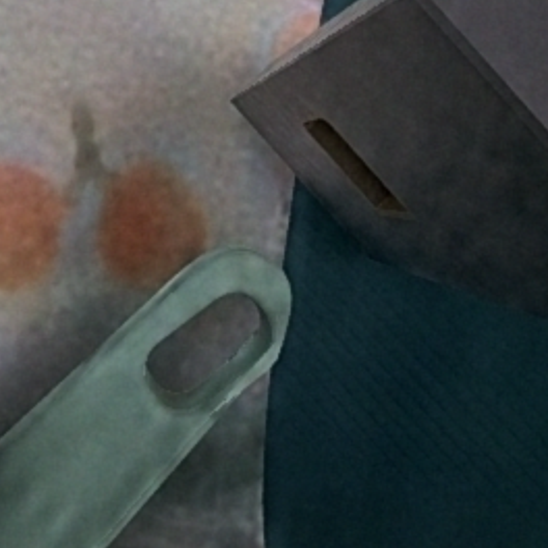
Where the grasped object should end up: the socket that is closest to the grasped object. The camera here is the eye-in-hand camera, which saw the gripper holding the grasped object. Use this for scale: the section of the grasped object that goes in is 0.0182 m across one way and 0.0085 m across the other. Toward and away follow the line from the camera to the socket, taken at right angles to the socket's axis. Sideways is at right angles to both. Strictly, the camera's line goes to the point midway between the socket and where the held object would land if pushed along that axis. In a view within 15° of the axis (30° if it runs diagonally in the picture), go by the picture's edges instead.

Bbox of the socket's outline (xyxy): [300, 117, 409, 212]
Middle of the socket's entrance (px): [351, 165]
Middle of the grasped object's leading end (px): [273, 262]
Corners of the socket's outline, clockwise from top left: [300, 123], [324, 117], [409, 212], [375, 207]
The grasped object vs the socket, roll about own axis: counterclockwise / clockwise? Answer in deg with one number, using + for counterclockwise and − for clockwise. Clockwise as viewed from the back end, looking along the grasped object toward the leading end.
1
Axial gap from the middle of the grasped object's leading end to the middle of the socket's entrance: 20 mm
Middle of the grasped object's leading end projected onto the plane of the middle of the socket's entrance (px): [355, 180]
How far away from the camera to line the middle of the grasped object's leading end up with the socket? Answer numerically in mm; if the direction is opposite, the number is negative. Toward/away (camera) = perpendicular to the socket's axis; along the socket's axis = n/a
-5
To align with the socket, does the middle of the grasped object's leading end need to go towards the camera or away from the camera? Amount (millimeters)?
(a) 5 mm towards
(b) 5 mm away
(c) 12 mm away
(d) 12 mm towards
a
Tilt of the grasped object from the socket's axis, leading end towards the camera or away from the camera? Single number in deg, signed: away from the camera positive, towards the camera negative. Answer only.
-2
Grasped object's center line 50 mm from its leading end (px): [36, 502]
